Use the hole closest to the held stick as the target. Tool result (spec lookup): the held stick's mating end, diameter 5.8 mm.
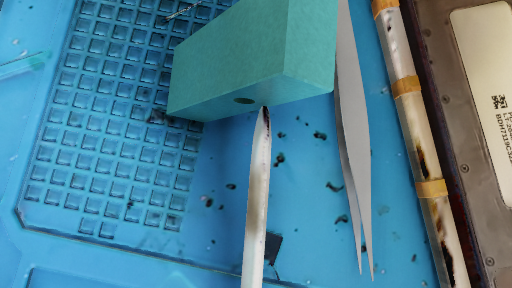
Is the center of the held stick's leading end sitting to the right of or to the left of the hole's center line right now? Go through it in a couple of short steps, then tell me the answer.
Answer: Leading end at [264, 106], hole at [244, 101]
Gap along the axis ≈ 0.4 mm
Pushed straight in, it lands at [264, 105]
Its miss has a component of 21.0 px right
Scale that way ≈ 3.25 px/mm
Offset = 21.0 / 3.25 = 6.5 mm
Answer: right
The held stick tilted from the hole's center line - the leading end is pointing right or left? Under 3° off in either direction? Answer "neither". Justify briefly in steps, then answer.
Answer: Leading end at [264, 106]
50 mm back along its center line: [252, 273]
If it were straight, that would be at [250, 273]
The difference has a component of 1.4 px right
At about 3.44 px/mm, that's 1.4 / 3.44 = 0.4 mm
Its rear end leans asin(0.4 / 50) = 0° that way
Answer: neither
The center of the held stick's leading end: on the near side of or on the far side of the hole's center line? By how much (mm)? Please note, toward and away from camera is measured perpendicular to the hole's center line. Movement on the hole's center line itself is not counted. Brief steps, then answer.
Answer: Leading end at [264, 106], hole at [244, 101]
Gap along the axis ≈ 0.4 mm
Pushed straight in, it lands at [264, 105]
Its miss has a component of 2.6 px to the far side
Scale that way ≈ 0.85 px/mm
Offset = 2.6 / 0.85 = 3.1 mm
Answer: 3.1 mm to the far side
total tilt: 0°
